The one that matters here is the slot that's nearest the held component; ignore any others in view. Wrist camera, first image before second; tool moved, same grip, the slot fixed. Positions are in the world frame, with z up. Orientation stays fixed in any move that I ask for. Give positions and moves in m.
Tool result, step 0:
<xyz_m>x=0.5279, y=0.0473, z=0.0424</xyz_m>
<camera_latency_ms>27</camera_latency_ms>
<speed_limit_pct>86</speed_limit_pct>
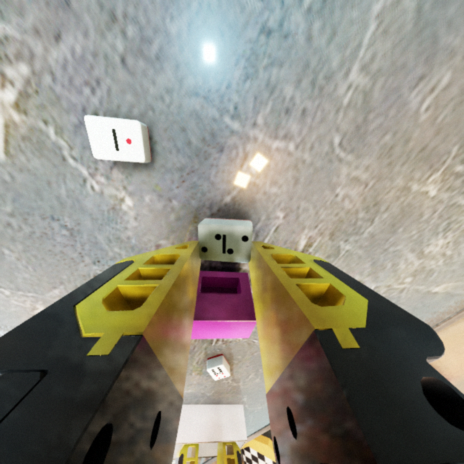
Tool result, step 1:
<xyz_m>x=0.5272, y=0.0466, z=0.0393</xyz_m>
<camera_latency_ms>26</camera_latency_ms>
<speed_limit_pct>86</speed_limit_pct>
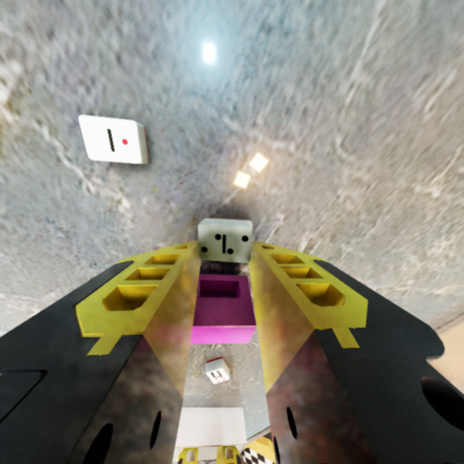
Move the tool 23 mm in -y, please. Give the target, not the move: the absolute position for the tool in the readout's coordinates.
x=0.5272, y=0.0236, z=0.0393
